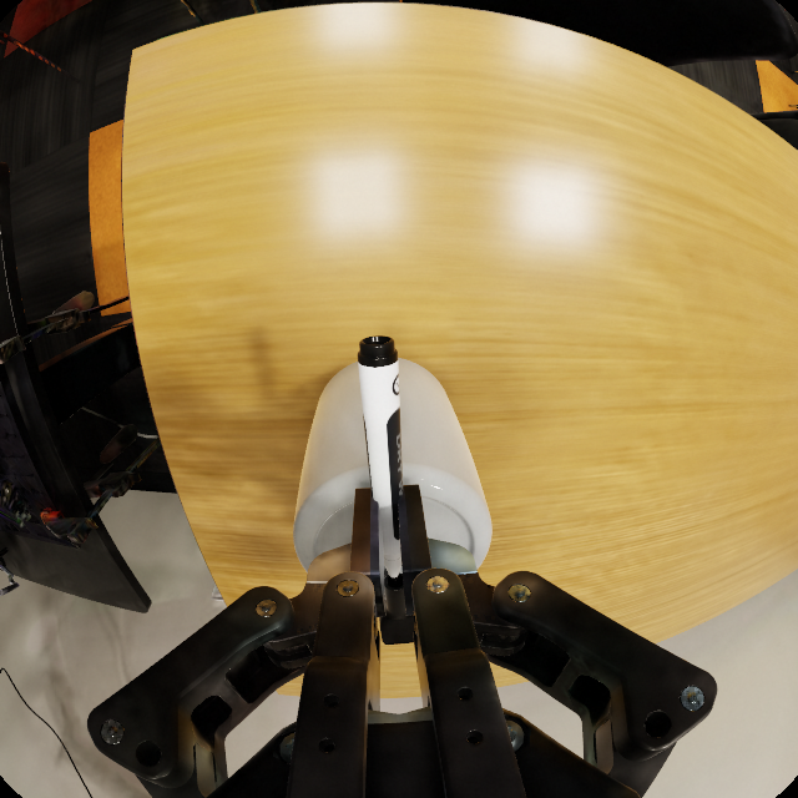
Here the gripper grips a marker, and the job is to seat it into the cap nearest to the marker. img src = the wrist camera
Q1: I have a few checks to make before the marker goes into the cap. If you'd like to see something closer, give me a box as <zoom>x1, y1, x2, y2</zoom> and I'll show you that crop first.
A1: <zoom>320, 500, 450, 630</zoom>
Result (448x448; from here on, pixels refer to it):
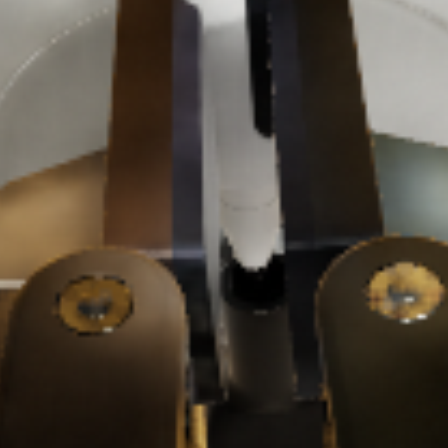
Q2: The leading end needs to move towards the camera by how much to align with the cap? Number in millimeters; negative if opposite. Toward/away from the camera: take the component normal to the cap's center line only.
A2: -1.9
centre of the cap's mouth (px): (259, 279)
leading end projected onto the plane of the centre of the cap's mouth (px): (257, 292)
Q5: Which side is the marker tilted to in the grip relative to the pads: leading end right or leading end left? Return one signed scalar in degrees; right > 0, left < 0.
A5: +0.1
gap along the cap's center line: 2.8 mm
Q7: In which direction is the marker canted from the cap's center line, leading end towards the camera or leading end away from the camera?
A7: away
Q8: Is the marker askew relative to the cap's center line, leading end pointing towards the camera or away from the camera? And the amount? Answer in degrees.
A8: away, 2.5°
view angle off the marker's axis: 36.8°
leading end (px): (255, 277)
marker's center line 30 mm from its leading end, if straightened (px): (237, 89)
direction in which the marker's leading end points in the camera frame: [0.04, 0.90, 0.44]
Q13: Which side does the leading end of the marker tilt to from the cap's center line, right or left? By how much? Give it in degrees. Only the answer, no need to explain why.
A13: left, 0.5°
